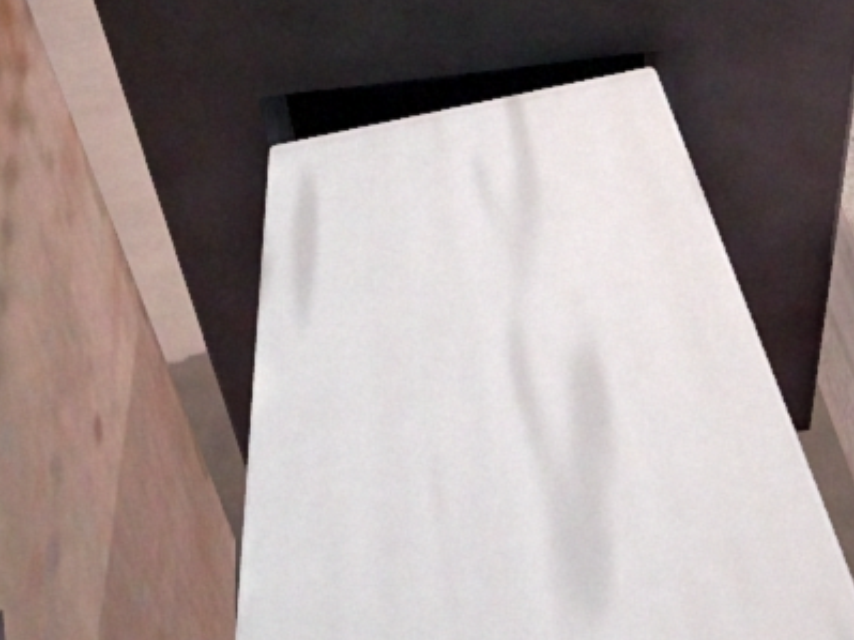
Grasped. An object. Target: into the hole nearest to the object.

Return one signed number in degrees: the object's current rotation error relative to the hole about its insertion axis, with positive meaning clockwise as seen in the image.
-5.6
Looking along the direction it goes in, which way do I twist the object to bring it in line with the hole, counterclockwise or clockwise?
Twist it 5.6° clockwise.
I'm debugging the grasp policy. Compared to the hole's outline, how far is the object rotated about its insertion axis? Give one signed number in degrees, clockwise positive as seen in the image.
-5.6°
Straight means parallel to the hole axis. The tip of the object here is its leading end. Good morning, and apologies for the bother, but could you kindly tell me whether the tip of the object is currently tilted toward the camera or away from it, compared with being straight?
Away
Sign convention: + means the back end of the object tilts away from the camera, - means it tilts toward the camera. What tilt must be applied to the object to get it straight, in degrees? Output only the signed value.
+4.2
